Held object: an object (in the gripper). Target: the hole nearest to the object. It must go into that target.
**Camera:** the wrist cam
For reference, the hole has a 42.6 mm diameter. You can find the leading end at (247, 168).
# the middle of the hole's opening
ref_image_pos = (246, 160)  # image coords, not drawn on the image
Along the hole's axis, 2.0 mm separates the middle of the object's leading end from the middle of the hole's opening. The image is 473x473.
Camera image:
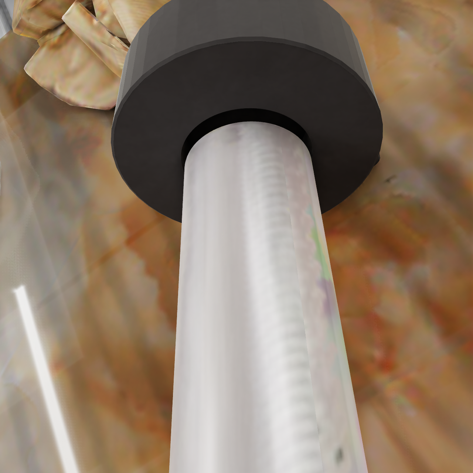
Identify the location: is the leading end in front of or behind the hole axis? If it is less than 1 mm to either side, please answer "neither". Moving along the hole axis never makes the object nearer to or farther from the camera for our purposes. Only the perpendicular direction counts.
behind
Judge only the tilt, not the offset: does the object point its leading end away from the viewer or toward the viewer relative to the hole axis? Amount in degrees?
away, 1°
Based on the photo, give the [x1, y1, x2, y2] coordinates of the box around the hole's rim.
[180, 108, 313, 201]
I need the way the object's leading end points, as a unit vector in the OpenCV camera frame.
[-0.03, -0.82, 0.57]
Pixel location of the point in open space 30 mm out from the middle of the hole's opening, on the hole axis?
(251, 237)
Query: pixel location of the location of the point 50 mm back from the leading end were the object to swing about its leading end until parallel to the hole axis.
(255, 310)
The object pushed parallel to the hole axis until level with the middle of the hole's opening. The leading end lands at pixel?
(247, 164)
